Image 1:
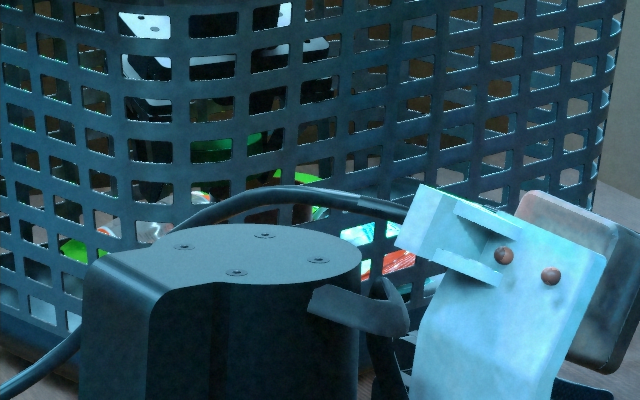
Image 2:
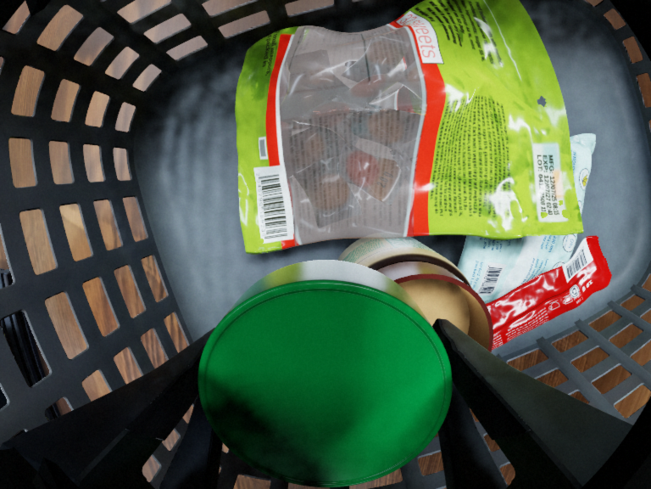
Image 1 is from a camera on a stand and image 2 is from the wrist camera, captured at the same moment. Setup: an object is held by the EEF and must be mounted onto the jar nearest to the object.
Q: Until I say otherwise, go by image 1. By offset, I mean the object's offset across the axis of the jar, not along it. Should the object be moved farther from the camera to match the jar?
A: Yes
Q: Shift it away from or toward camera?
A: Away
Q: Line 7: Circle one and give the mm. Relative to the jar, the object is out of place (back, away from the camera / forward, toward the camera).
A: Forward, toward the camera, 9 mm
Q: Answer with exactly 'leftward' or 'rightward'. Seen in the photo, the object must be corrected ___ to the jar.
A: rightward
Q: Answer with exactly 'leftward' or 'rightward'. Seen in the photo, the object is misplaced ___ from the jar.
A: leftward
